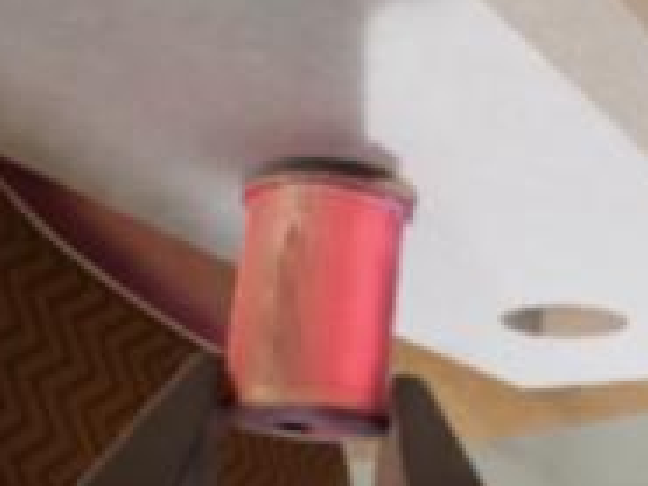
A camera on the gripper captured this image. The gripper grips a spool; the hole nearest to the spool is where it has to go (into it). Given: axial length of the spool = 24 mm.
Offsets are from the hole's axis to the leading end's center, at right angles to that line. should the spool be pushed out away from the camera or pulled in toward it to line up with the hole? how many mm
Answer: pushed out away from the camera, 8 mm

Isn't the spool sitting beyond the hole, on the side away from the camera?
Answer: No

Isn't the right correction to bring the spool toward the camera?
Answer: No
